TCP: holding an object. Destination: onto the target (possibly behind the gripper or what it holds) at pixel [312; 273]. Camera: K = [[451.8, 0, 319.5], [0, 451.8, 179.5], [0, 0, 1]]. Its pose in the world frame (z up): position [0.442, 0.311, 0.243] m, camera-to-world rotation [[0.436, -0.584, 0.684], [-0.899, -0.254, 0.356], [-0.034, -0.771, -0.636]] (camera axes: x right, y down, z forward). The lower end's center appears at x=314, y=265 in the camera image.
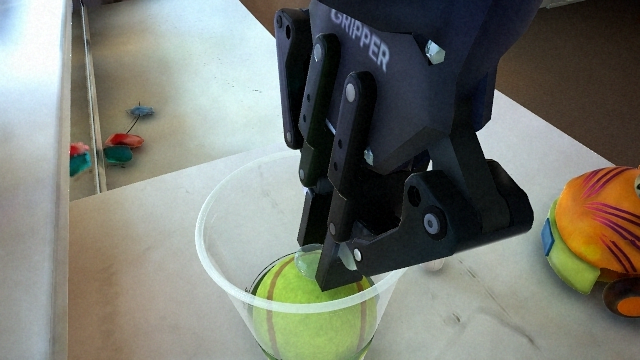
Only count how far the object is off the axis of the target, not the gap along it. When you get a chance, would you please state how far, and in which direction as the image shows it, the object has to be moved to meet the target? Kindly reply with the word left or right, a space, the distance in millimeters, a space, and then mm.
left 2 mm
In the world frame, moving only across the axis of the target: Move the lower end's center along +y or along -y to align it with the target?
+y
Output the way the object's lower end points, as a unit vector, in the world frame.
[-0.13, 0.25, -0.96]
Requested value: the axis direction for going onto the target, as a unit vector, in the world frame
[0.00, 0.00, -1.00]
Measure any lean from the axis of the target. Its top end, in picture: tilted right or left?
right
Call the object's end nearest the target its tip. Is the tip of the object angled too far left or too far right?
Too far left
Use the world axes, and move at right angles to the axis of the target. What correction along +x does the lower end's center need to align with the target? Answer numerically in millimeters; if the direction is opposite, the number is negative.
0
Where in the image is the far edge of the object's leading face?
x=313, y=249
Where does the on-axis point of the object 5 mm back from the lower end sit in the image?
x=317, y=258
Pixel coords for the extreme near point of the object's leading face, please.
x=316, y=282
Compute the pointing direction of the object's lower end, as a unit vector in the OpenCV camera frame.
[-0.25, 0.75, 0.61]
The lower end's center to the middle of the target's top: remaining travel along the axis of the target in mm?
6 mm
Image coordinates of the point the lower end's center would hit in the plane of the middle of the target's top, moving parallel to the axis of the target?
x=315, y=274
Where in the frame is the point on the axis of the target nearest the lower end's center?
x=311, y=265
